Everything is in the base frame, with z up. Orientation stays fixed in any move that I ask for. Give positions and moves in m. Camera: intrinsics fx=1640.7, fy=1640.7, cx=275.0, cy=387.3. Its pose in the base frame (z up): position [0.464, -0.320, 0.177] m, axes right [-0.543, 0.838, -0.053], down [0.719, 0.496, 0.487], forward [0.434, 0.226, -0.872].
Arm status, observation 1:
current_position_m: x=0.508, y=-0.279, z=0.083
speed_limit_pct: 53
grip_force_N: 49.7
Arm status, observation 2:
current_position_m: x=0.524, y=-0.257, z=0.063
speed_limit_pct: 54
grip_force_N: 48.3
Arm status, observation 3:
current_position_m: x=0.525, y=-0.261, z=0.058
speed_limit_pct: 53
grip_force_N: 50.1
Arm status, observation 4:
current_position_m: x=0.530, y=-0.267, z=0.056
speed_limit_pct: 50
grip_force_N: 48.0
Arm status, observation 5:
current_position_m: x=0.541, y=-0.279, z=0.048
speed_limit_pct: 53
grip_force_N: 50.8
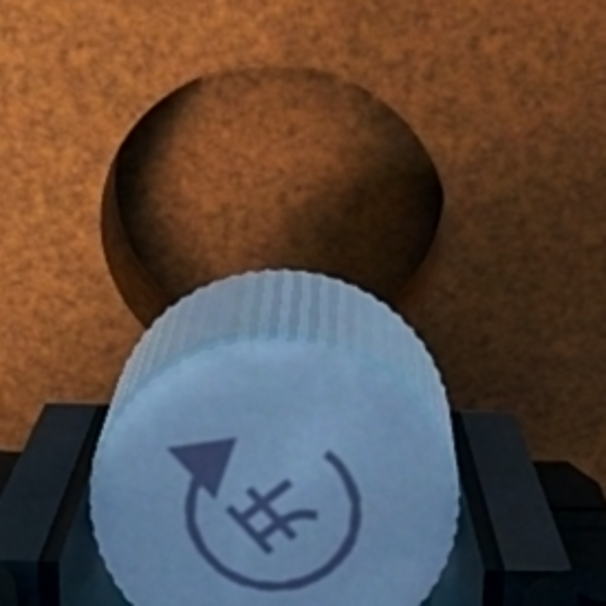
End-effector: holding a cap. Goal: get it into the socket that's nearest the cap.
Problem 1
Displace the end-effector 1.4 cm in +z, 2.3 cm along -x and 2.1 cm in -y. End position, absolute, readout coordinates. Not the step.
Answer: x=0.518, y=-0.300, z=0.062
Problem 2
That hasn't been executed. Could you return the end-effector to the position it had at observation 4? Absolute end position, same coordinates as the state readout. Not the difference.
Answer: x=0.530, y=-0.267, z=0.056
